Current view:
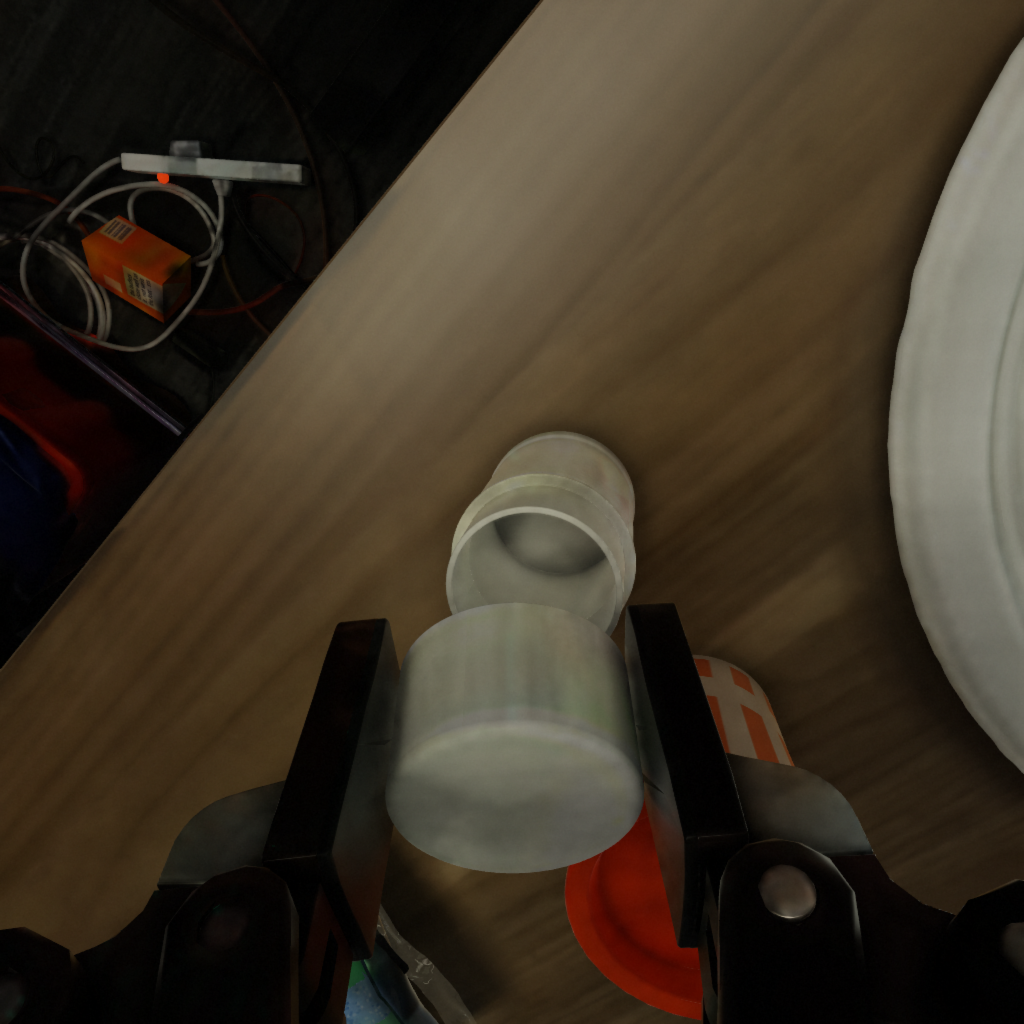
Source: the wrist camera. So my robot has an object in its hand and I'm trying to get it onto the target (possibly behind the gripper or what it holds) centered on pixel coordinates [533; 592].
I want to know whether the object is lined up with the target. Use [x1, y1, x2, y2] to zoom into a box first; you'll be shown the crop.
[150, 340, 700, 890]
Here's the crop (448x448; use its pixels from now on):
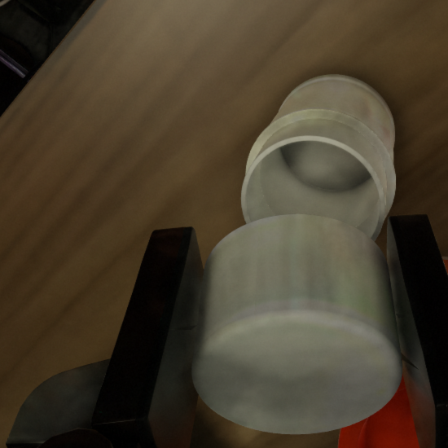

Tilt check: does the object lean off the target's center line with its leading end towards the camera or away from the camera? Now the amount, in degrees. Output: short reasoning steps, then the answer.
If it were straight, the object would be seen about 33° from end-on
It's seen about 50° from end-on
Its tail end leans 50 - 33 = 17° away from the camera, so its leading end points towards the camera
Answer: Towards, 17°

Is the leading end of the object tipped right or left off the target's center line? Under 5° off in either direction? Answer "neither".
Left

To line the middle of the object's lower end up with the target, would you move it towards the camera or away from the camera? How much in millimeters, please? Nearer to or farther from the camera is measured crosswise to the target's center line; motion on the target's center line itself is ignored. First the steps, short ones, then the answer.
Leading end at [296, 280], target at [312, 205]
Gap along the axis ≈ 19.0 mm
Pushed straight on, it lands at [310, 230]
Its miss has a component of 24.0 px away from the camera
Scale that way ≈ 4.39 px/mm
Offset = 24.0 / 4.39 = 5.5 mm
Answer: Towards, 5.5 mm

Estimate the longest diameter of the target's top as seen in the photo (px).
146 px

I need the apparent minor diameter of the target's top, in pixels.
132 px

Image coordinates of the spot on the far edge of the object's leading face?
[275, 334]

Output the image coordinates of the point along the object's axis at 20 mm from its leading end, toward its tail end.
[297, 384]

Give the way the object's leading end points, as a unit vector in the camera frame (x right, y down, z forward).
[-0.01, -0.61, 0.79]

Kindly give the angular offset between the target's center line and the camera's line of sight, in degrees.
26°

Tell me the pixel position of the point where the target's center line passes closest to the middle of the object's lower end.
[298, 252]
